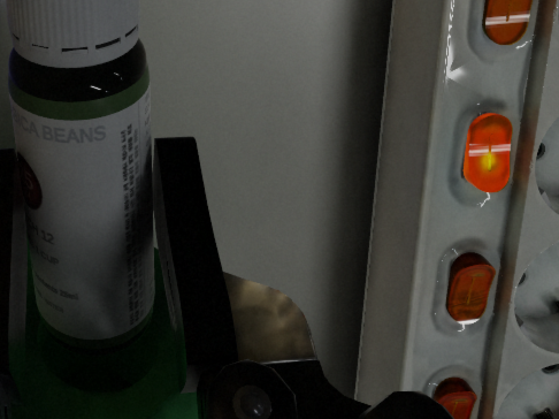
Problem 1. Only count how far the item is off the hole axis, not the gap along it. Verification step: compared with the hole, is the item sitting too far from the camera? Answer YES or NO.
YES
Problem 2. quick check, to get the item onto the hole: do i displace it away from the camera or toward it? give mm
toward the camera, 1.7 mm
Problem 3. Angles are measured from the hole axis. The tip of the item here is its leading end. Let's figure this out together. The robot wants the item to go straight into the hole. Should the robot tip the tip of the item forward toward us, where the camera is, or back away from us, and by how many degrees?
Back away from us, 2.0 degrees.
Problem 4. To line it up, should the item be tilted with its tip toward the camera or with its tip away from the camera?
Tilt it 2.0° with its tip away from the camera.
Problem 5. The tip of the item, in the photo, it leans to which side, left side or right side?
right
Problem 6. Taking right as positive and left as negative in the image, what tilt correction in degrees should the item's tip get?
-5.0°
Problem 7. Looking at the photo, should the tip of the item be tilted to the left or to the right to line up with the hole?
To the left.
